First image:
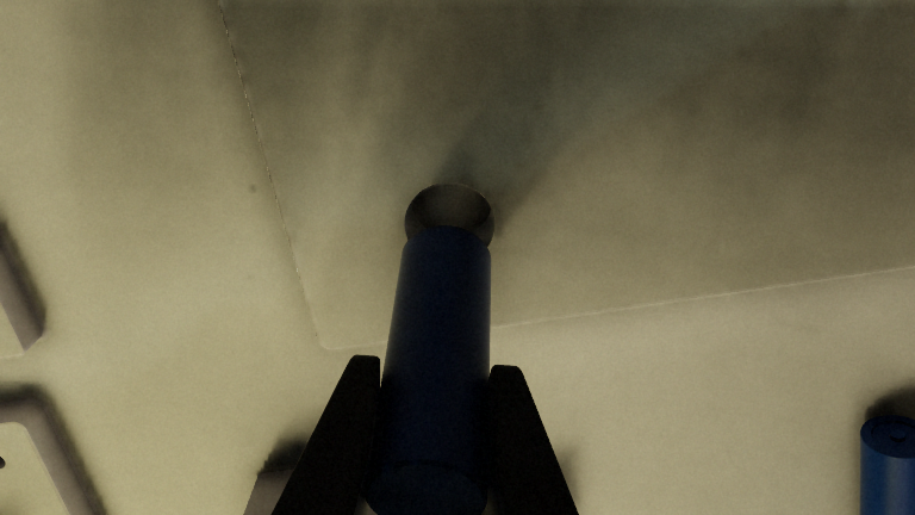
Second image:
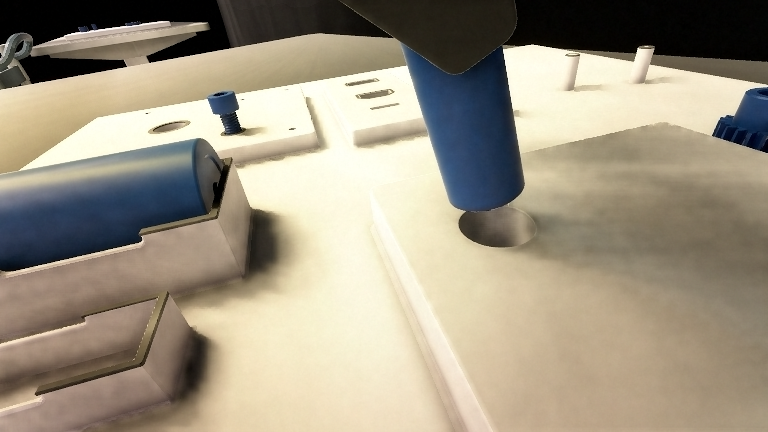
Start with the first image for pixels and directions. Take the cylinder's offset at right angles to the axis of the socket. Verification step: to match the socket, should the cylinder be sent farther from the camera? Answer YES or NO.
NO

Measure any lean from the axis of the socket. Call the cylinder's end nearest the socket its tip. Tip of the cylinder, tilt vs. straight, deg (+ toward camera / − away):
14°

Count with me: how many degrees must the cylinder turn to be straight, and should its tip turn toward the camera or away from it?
14 degrees, away from the camera.

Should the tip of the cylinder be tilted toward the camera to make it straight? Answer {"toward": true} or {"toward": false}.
{"toward": false}
